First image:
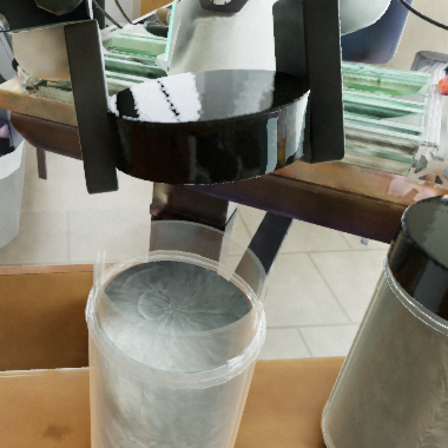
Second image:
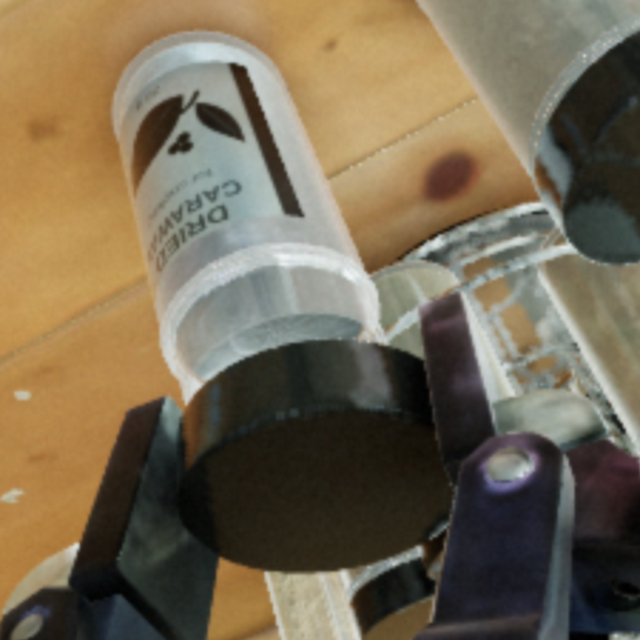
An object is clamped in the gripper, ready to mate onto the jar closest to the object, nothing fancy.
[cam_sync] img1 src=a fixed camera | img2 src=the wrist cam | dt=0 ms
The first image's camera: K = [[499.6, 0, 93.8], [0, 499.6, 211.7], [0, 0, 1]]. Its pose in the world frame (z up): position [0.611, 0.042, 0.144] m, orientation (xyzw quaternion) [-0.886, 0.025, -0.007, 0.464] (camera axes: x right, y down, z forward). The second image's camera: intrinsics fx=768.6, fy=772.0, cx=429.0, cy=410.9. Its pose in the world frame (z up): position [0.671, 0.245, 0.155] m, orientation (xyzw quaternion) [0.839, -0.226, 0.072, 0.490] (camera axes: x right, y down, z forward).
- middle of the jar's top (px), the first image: [178, 269]
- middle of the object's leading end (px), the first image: [205, 145]
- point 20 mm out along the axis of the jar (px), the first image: [186, 197]
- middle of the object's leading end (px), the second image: [323, 436]
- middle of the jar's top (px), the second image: [291, 382]
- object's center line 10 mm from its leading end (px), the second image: [329, 489]
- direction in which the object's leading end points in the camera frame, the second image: [-0.18, -0.77, 0.61]
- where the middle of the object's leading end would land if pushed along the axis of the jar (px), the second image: [286, 324]
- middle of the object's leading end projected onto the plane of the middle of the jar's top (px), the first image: [194, 229]

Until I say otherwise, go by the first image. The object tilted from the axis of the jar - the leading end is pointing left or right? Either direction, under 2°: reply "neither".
right

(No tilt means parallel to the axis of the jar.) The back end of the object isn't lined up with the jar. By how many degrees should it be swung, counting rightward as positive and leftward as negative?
+9°

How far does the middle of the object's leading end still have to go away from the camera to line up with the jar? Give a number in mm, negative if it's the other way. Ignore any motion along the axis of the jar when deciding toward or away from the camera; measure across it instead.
-17

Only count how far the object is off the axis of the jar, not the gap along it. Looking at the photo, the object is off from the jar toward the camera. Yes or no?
No

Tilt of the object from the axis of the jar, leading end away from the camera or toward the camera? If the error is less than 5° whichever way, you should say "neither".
toward

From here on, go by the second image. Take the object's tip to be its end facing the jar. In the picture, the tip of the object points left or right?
right
